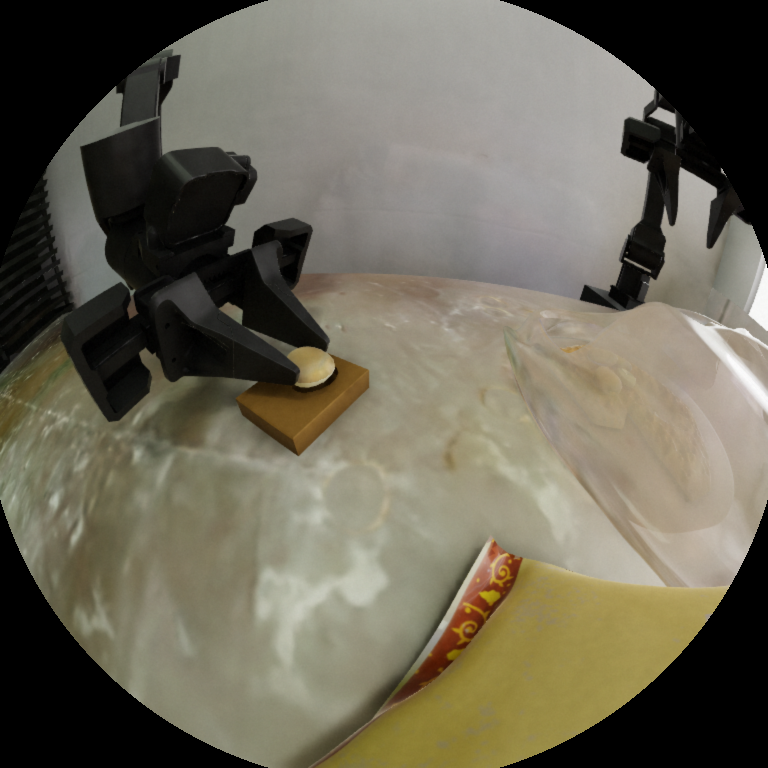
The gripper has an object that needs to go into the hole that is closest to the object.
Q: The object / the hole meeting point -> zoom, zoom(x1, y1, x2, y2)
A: zoom(260, 320, 370, 430)
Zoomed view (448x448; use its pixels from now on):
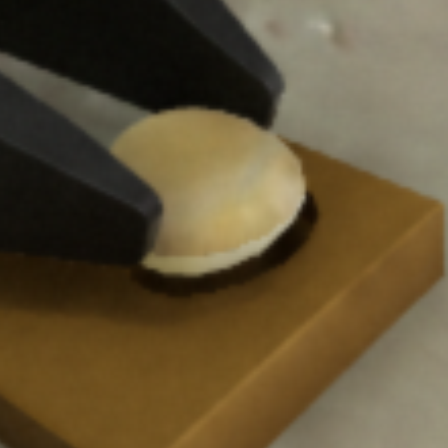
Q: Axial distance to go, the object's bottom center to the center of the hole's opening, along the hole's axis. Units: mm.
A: 6.5 mm
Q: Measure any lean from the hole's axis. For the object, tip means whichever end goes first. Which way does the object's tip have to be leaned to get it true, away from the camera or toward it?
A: Toward
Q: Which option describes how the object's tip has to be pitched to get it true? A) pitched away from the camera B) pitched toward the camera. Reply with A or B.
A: B
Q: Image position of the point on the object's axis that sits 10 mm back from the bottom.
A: (198, 153)
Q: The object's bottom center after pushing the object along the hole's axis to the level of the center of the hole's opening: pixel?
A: (204, 249)
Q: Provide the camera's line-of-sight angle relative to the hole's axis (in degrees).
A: 53
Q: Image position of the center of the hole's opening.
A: (208, 221)
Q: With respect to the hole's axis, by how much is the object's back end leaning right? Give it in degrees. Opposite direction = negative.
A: 7
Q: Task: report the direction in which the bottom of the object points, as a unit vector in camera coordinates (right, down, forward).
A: [-0.17, 0.72, 0.67]
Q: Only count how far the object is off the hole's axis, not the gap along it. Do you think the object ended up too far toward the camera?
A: Yes
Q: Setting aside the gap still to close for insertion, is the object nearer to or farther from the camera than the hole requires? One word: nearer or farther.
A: nearer
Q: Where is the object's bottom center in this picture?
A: (198, 212)
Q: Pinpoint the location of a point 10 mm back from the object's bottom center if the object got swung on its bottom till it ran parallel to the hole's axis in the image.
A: (188, 150)
